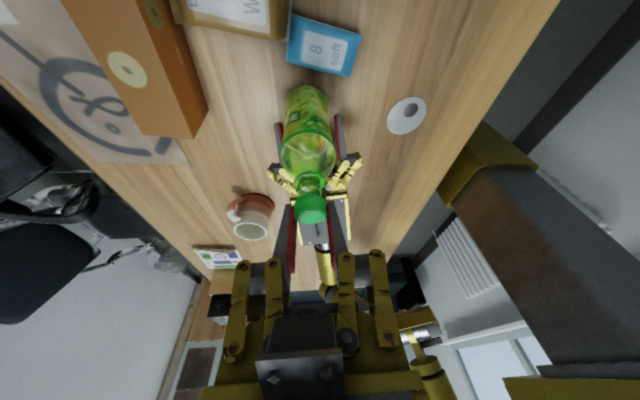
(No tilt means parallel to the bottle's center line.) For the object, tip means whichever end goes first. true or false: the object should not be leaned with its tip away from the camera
false

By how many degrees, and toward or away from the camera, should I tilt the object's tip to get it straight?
10.3 degrees, away from the camera.

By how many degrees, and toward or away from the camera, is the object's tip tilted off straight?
10.3 degrees, toward the camera.
